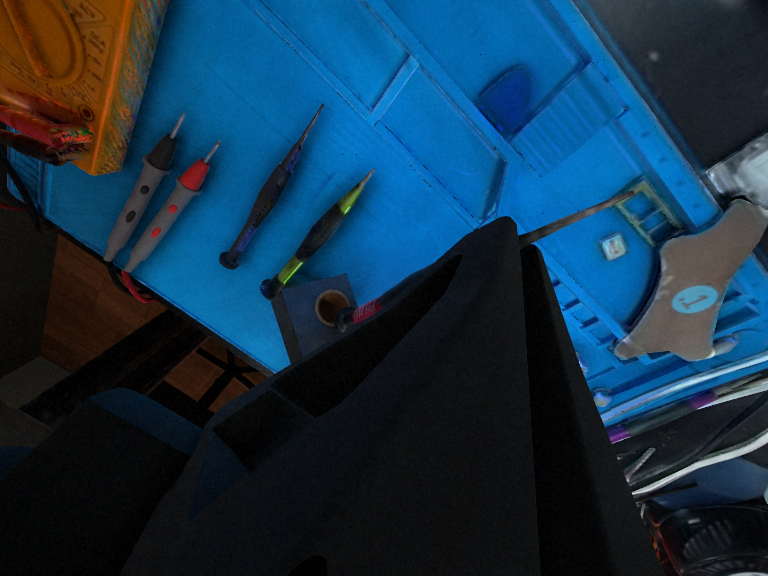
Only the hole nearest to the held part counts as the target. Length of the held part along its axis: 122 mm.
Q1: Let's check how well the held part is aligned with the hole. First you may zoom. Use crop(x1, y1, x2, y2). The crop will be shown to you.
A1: crop(300, 270, 410, 380)
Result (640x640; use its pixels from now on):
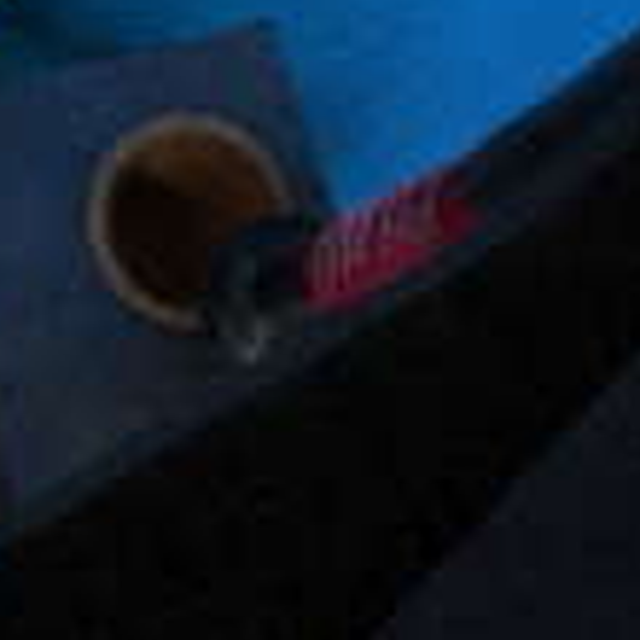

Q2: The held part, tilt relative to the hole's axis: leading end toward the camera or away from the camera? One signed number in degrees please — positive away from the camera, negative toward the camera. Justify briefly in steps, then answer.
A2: Leading end at (266, 303)
30 mm back along its center line: (432, 229)
If it were straight, that would be at (409, 256)
The difference has a component of 32.9 px away from the camera
At about 11.8 px/mm, that's 32.9 / 11.8 = 2.8 mm
Its back end leans asin(2.8 / 30) = 5° that way, so its leading end points toward the camera
So: -5

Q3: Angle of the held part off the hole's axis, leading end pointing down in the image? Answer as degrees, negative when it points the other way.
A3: +2

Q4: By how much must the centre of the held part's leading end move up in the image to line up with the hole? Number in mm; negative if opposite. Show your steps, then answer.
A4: Leading end at (266, 303), hole at (195, 219)
Gap along the axis ≈ 3.6 mm
Pushed straight in, it lands at (252, 308)
Its miss has a component of 103.8 px down in the image
Scale that way ≈ 10.83 px/mm
Offset = 103.8 / 10.83 = 9.6 mm
So: +9.6

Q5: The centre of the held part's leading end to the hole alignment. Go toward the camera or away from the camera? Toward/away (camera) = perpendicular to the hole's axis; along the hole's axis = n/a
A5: toward

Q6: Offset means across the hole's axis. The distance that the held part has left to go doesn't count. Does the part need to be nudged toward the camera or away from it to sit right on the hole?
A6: Toward it

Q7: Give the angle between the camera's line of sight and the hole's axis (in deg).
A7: 21°

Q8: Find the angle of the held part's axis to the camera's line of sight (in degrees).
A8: 27°

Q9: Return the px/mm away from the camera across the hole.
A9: 10.4
